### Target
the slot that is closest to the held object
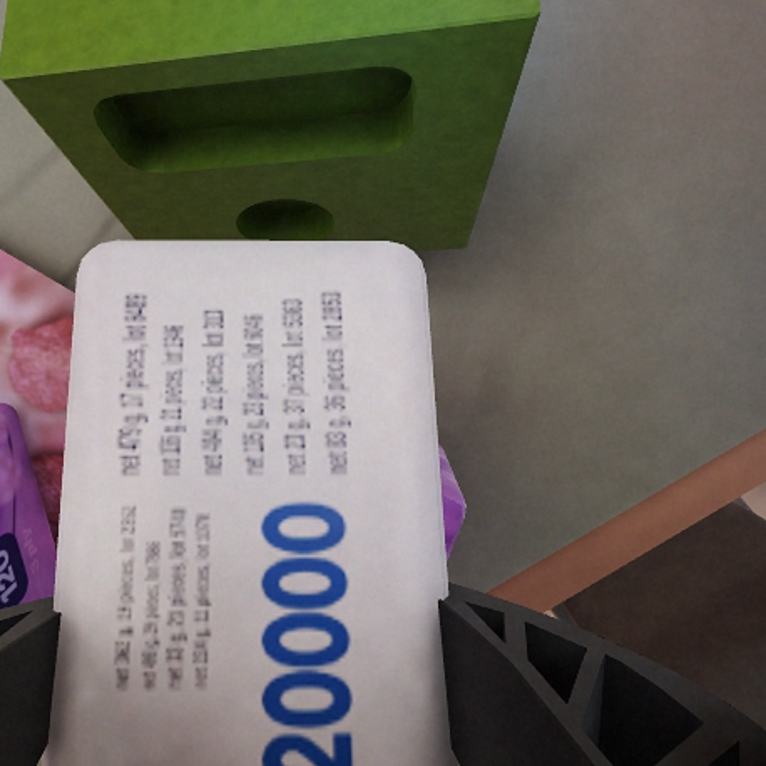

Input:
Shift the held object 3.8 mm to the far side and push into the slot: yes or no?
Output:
No. Twist the held object 11° counterclockwise, as seen from its rear end. Then make that move, and slide it straight in.
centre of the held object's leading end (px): (253, 256)
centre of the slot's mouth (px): (255, 126)
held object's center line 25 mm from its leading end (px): (253, 373)
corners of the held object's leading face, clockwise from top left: (92, 233), (410, 234), (389, 276), (115, 275)
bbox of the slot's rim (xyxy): [97, 67, 415, 172]
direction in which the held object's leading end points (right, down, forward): [-0.01, -0.97, 0.23]
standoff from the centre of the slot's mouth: 33.5 mm
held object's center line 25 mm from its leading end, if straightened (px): (251, 373)
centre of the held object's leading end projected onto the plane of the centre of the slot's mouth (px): (255, 115)
